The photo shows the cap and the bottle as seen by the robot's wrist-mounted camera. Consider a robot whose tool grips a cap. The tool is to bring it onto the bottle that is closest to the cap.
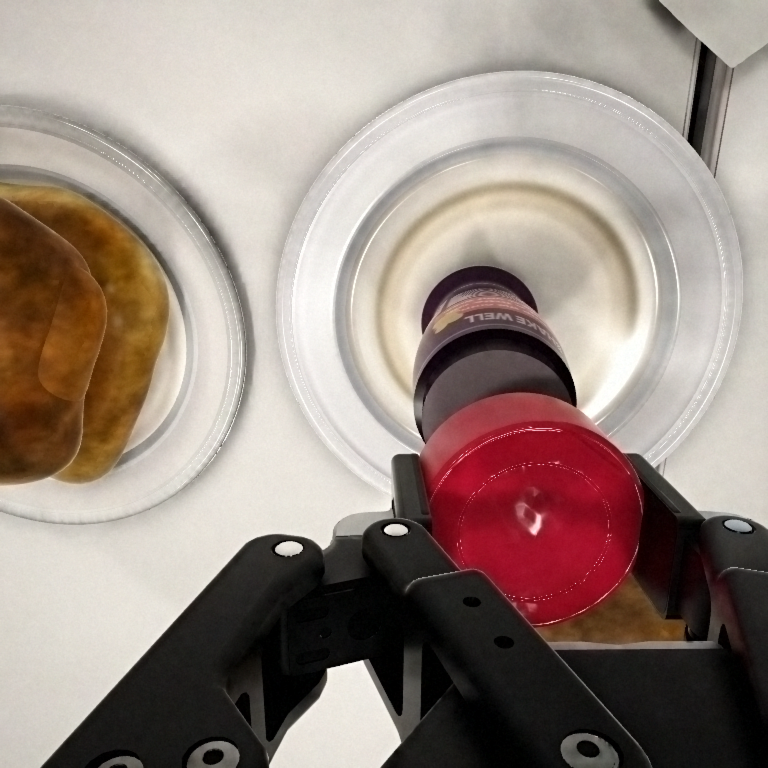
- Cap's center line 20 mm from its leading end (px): (533, 531)
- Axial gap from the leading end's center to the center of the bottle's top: 30.3 mm
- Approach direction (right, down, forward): [0.08, -0.34, 0.94]
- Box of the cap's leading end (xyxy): [410, 391, 615, 579]
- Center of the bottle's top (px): (496, 422)
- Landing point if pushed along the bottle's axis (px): (503, 437)

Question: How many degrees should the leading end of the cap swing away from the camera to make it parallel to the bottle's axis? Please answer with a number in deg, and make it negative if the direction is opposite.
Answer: -1
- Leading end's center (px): (513, 489)

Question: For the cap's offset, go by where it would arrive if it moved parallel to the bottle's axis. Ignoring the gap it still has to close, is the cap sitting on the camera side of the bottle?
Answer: No

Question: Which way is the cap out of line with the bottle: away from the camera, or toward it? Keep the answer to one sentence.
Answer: It is out of line away from the camera.
